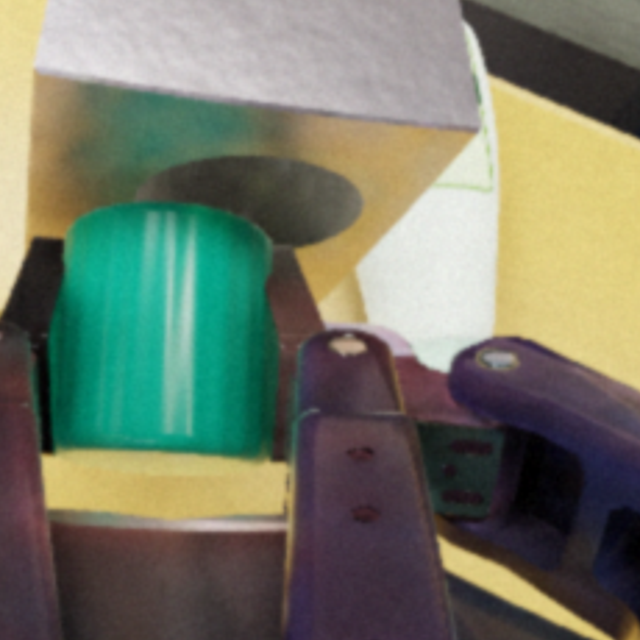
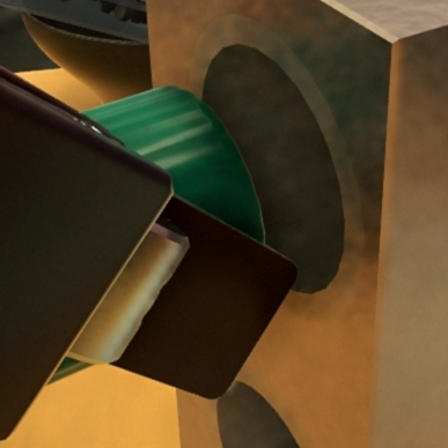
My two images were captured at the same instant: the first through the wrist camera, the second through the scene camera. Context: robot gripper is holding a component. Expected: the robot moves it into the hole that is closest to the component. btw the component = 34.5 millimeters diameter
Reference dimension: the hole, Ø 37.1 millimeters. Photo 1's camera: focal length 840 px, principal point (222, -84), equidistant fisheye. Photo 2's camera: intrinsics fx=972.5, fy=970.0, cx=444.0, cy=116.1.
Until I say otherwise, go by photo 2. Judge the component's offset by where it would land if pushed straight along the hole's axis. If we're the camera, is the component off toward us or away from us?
away from us
